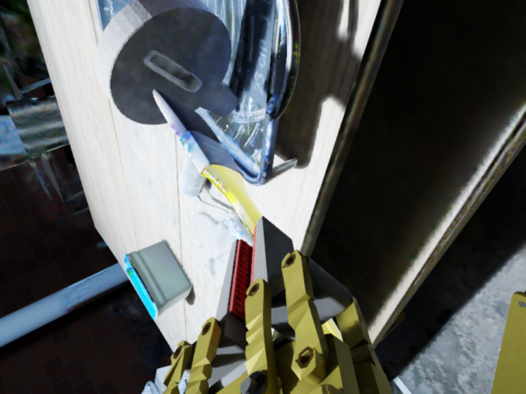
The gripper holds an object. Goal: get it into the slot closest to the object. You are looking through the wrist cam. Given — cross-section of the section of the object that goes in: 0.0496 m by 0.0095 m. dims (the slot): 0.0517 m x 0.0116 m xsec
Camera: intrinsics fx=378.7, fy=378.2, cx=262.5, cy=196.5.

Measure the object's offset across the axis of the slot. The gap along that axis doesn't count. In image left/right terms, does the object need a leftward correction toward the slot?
No

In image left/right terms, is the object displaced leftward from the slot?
Yes

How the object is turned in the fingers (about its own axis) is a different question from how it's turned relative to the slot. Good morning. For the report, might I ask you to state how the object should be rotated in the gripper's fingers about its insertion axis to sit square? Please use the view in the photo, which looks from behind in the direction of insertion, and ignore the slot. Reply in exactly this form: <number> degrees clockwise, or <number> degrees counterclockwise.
7 degrees counterclockwise

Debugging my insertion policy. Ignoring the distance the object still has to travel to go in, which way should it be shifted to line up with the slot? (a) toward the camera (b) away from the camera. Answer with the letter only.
a

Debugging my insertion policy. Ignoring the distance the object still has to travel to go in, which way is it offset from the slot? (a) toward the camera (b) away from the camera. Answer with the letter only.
b

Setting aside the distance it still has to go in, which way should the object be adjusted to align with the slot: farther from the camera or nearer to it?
Nearer

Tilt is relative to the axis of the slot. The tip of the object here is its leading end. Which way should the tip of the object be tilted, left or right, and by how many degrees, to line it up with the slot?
Left, 4 degrees

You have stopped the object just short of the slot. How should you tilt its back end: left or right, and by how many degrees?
Right, 4°

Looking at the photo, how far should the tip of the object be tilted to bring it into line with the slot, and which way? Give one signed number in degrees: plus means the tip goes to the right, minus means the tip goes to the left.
-4°
